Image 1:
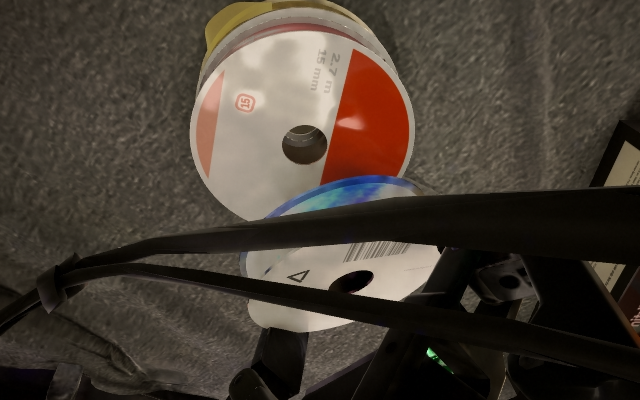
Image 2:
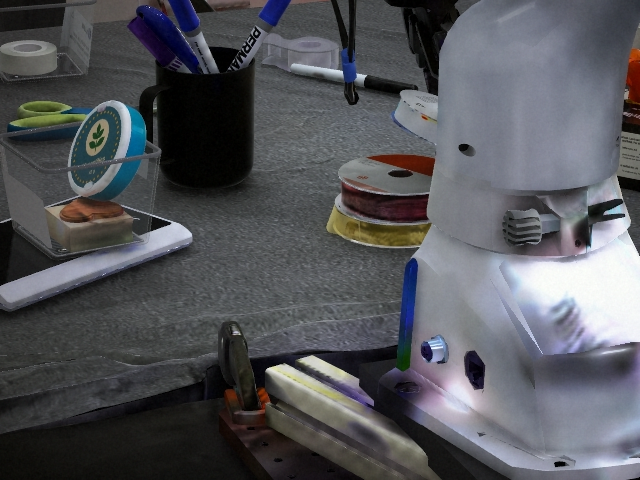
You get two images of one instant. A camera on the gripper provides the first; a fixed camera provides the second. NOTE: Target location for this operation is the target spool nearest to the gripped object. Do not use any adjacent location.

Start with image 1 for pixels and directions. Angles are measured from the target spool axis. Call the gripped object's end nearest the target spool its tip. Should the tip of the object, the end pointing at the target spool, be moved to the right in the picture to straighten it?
Yes
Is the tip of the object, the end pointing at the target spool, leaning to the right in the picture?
No
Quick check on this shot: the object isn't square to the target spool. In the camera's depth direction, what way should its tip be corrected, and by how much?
Away from the camera, 19°
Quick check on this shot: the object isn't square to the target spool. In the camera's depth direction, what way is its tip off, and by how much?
Toward the camera, 19°
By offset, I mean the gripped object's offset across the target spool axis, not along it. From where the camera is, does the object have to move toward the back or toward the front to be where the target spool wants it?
front
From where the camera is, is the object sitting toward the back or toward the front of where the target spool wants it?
back
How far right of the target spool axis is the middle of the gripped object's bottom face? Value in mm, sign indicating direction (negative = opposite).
+6.6
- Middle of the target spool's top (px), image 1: [304, 146]
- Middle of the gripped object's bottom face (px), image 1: [336, 242]
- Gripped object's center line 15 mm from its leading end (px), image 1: [348, 273]
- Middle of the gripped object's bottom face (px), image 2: [439, 134]
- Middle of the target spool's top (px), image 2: [400, 173]
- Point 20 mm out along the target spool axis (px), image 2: [401, 149]
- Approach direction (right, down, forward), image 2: [-0.01, 0.94, 0.35]
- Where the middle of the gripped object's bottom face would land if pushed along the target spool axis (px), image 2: [438, 175]
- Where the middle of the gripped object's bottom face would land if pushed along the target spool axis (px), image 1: [327, 197]
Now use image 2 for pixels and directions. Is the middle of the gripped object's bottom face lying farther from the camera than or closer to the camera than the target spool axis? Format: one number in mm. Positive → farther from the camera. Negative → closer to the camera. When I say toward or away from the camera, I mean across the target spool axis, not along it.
-3.2
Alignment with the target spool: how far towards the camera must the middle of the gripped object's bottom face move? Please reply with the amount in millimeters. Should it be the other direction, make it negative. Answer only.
-3.2
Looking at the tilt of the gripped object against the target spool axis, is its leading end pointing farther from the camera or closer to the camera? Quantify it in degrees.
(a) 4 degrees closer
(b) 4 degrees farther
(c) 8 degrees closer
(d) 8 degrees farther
a
